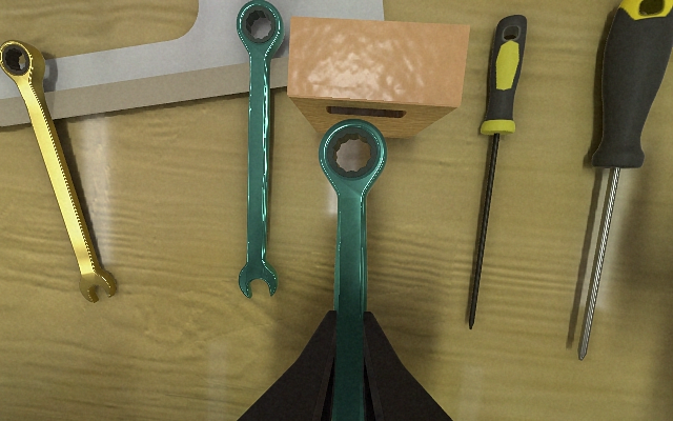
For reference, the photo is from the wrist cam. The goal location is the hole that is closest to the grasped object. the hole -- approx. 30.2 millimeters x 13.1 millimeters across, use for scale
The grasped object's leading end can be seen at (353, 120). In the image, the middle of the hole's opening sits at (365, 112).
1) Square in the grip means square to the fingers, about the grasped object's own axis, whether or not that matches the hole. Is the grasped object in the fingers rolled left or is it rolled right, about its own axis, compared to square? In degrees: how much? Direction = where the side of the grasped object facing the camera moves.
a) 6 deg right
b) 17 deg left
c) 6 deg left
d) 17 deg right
c

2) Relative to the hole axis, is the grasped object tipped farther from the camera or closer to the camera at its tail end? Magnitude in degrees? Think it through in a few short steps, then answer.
If it were straight, the grasped object would be seen about 80° from end-on
It's seen about 71° from end-on
Its tail end leans 80 - 71 = 9° closer to the camera, so its leading end points farther from the camera
Final answer: closer, 9 deg

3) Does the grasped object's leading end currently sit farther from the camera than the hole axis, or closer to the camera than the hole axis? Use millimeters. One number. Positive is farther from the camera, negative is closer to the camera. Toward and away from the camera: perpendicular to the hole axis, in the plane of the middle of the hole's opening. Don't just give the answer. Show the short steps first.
Leading end at (353, 120), hole at (365, 112)
Gap along the axis ≈ 4.1 mm
Pushed straight in, it lands at (354, 109)
Its miss has a component of 2.1 px closer to the camera
Scale that way ≈ 0.6 px/mm
Offset = 2.1 / 0.6 = 3.5 mm
Final answer: -3.5

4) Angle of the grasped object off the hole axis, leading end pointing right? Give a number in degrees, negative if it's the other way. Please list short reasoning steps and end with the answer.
Leading end at (353, 120)
50 mm back along its center line: (351, 255)
If it were straight, that would be at (343, 250)
The difference has a component of 8.1 px right
At about 2.62 px/mm, that's 8.1 / 2.62 = 3.1 mm
Its tail end leans asin(3.1 / 50) = 4° that way, so its leading end points left
Final answer: -4

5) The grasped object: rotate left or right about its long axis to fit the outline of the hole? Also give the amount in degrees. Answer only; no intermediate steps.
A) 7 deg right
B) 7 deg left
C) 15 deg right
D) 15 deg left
A

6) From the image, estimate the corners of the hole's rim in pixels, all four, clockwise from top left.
(324, 105), (408, 111), (401, 118), (327, 113)

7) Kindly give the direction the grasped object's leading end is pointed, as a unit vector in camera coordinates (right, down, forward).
[0.02, -1.00, 0.02]

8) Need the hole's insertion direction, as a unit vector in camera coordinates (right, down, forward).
[0.07, -0.99, -0.12]
